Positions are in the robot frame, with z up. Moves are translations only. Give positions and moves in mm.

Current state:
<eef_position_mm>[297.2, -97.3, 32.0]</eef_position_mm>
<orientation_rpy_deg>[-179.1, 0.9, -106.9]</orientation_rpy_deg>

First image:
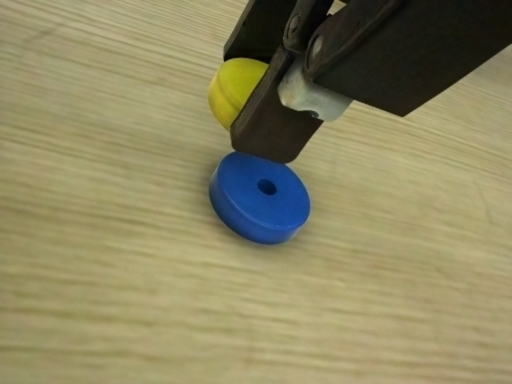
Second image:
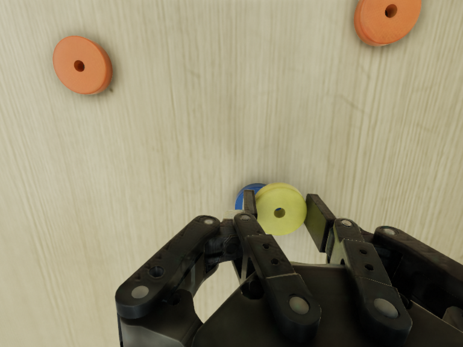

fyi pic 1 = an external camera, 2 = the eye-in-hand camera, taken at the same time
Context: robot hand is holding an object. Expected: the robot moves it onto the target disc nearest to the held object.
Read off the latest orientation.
[-179.1, 0.9, -106.9]
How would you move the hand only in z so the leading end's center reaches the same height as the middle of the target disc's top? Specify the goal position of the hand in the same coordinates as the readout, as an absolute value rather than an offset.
[297.2, -97.3, 12.0]
